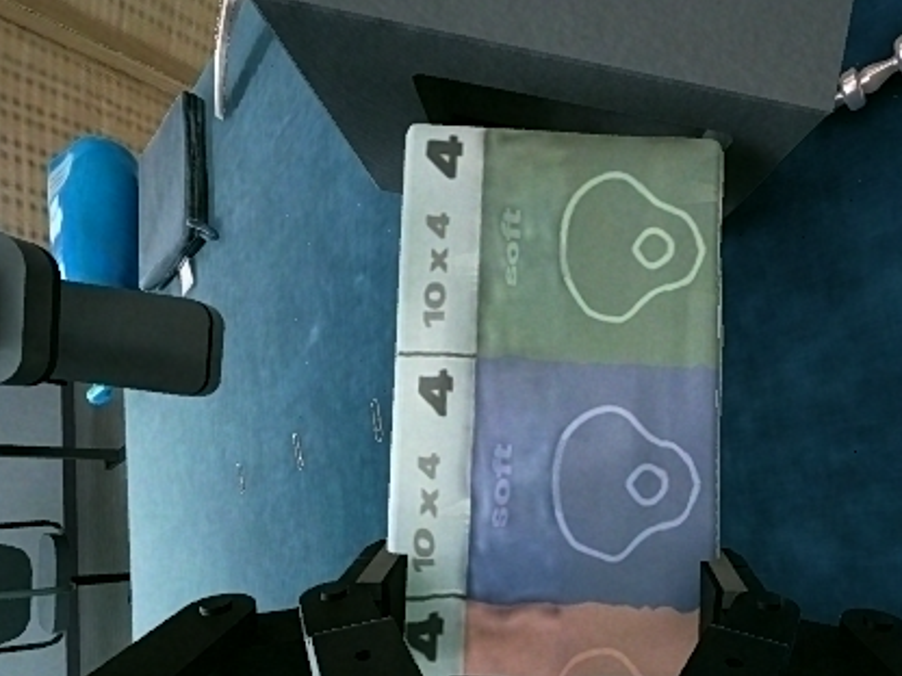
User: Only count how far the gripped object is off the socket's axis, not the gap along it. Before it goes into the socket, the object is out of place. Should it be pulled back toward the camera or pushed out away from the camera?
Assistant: Pushed out

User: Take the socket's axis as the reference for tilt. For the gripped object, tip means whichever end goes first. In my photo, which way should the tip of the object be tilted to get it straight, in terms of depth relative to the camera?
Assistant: Toward the camera

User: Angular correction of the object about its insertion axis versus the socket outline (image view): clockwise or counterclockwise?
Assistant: clockwise

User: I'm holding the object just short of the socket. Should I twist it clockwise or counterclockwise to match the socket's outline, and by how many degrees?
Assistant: Clockwise, 4 degrees.

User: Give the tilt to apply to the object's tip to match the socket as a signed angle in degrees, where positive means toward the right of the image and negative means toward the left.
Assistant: +6°
